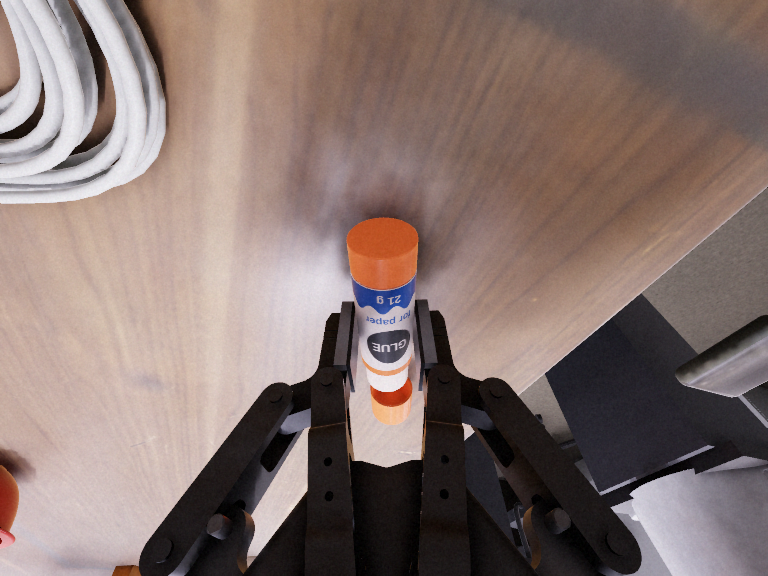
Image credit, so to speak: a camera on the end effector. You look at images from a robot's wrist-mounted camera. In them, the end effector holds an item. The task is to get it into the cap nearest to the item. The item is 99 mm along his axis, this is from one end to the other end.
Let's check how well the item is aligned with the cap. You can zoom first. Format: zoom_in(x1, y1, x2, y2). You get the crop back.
zoom_in(260, 250, 510, 500)
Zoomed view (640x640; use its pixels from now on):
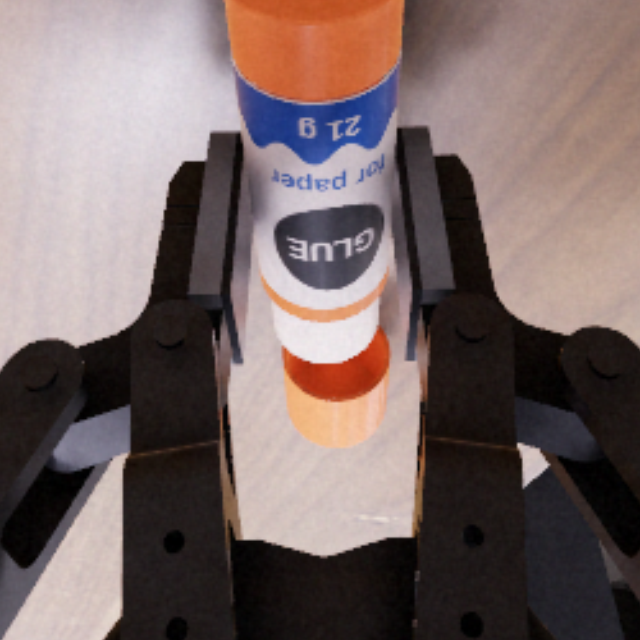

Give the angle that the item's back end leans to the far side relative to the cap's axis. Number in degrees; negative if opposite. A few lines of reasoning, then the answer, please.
Leading end at [326, 315]
50 mm back along its center line: [320, 176]
If it were straight, that would be at [323, 165]
The difference has a component of 11.0 px to the near side
At about 3.69 px/mm, that's 11.0 / 3.69 = 3.0 mm
Its back end leans asin(3.0 / 50) = 3° that way, so its leading end points to the far side
Answer: -3

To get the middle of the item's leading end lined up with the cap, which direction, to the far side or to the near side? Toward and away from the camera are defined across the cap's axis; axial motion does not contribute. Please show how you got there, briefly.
Leading end at [326, 315], cap at [336, 351]
Gap along the axis ≈ 22.4 mm
Pushed straight in, it lands at [326, 367]
Its miss has a component of 16.2 px to the near side
Scale that way ≈ 3.5 px/mm
Offset = 16.2 / 3.5 = 4.6 mm
Answer: Far side

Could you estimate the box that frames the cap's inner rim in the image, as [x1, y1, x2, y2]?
[287, 310, 384, 395]

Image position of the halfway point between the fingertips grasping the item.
[320, 185]

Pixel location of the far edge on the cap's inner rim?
[335, 309]

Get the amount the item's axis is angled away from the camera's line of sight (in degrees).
31°

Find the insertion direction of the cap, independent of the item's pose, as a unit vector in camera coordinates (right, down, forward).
[0.02, 0.76, 0.65]

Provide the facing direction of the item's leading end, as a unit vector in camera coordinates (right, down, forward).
[0.03, 0.72, 0.69]
